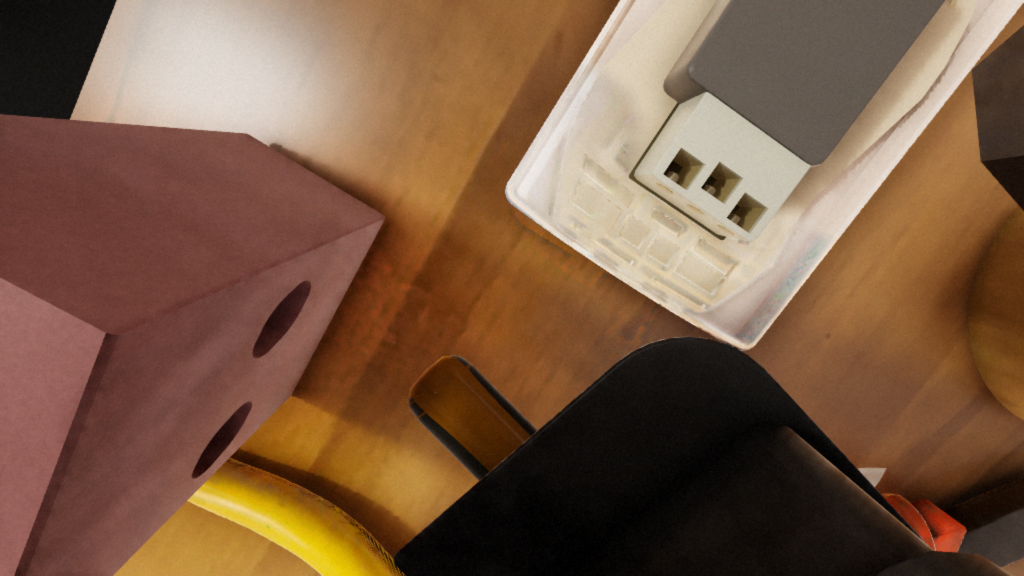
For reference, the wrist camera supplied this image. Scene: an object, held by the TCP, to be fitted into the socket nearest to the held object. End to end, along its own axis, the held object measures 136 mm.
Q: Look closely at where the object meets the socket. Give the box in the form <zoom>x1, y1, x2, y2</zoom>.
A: <zoom>120, 110, 550, 540</zoom>
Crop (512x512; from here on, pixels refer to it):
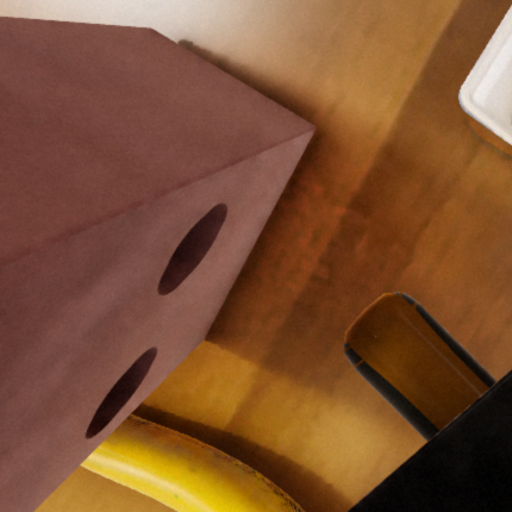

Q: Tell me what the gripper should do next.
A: Tilt the object's tail end 15.2° up in the image, pivoting on its leading end. Move the object 4.7 mm down in the image and 1.4 mm towards the camera. Then slide it straight in.
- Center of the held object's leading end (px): (363, 310)
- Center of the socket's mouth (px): (194, 248)
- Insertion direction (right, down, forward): [-0.85, -0.51, -0.12]
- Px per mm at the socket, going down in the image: 6.2
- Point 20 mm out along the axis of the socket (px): (299, 306)
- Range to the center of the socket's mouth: 10.3 cm
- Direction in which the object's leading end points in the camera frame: [-0.69, -0.72, -0.07]
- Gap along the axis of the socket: 30.0 mm
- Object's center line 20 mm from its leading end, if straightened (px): (457, 363)
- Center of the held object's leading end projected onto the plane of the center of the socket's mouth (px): (212, 226)
